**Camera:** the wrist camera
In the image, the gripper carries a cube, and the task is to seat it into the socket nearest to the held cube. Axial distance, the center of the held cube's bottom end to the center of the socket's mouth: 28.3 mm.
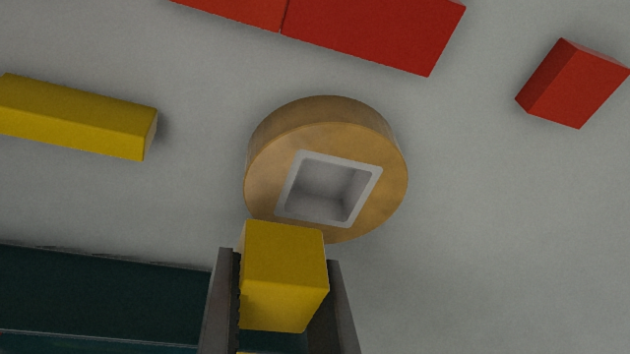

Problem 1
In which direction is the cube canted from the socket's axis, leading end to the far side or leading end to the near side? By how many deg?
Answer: 1 degree to the near side
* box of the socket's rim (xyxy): [281, 156, 373, 222]
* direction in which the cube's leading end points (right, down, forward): [-0.09, -0.66, 0.74]
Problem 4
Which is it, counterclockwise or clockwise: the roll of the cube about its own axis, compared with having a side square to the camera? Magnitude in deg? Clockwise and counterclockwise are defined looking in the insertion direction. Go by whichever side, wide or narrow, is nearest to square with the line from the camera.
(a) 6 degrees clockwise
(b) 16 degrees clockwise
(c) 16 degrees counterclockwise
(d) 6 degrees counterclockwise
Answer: b
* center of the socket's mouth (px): (326, 192)
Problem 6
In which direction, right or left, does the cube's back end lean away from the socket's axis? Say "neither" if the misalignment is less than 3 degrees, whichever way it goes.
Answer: neither
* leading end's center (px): (274, 247)
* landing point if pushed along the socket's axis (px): (275, 196)
